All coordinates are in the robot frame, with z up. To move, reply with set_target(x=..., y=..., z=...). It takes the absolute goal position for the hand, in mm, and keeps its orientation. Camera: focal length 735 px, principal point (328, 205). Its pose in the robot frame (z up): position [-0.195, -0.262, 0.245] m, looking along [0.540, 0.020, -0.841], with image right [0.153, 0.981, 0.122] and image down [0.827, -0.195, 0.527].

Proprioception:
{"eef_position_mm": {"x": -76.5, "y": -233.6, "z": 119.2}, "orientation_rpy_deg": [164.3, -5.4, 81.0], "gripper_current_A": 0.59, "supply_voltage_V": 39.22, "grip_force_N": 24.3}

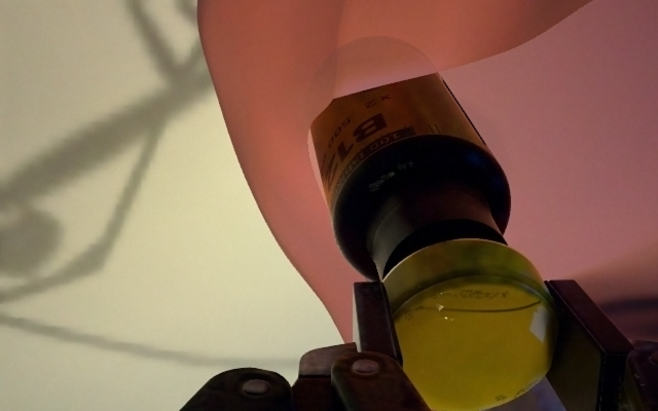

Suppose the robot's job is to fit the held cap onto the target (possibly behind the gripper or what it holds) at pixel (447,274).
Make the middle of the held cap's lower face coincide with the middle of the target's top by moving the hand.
set_target(x=-79.5, y=-233.6, z=110.0)
